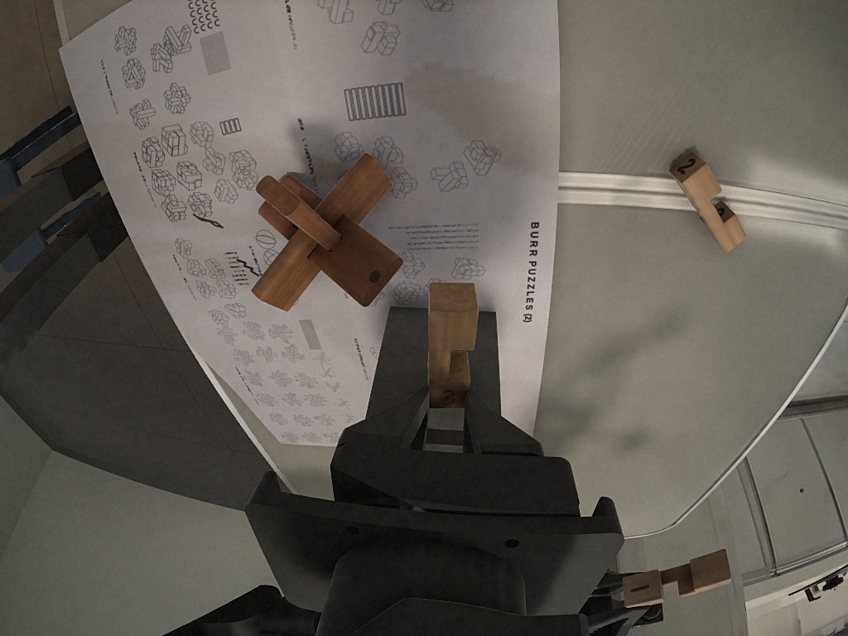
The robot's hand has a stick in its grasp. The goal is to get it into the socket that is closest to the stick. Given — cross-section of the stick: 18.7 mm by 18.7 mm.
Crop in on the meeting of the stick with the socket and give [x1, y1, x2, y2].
[320, 290, 510, 480]
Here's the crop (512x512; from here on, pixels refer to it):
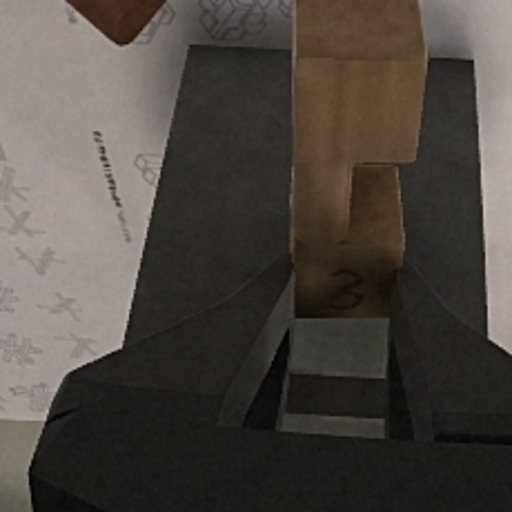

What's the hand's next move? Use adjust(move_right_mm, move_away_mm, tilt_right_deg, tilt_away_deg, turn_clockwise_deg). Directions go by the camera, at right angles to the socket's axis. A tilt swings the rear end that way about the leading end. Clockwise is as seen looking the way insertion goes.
adjust(-0.4, 0.4, 0, 0, 5)

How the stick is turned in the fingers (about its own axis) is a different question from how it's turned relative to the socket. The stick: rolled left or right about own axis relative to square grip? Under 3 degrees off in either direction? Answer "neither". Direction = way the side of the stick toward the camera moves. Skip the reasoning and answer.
Right

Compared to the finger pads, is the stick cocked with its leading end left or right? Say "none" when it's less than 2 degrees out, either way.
none

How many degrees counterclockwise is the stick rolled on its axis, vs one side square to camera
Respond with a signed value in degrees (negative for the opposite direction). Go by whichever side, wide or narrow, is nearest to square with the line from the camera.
+5

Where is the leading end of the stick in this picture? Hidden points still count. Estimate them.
(341, 279)

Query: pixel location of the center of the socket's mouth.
(336, 324)

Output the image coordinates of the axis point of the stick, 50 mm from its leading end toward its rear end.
(355, 77)

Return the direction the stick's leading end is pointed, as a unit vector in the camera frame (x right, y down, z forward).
[0.00, 0.74, 0.67]

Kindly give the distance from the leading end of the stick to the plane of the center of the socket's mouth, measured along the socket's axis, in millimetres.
15.1 mm

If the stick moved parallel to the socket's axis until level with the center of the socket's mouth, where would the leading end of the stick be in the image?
(338, 326)
